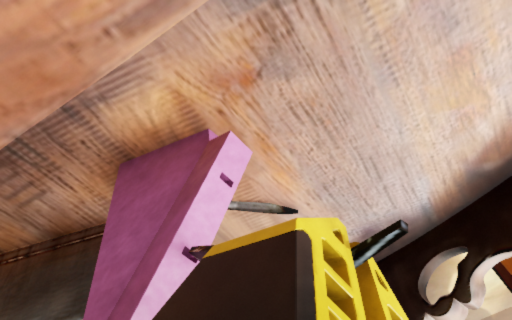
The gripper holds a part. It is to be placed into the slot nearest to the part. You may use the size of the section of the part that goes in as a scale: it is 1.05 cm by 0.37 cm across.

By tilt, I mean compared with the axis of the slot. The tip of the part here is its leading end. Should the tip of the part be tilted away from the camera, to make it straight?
No

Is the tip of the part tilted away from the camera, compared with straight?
Yes

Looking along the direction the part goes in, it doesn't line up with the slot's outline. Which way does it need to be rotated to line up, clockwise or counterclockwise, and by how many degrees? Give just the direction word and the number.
counterclockwise 6

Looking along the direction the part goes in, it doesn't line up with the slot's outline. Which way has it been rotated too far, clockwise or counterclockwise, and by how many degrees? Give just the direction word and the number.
clockwise 6

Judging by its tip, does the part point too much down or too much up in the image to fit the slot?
up

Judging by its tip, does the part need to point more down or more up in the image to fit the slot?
down

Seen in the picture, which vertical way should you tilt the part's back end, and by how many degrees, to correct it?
Up, 5°
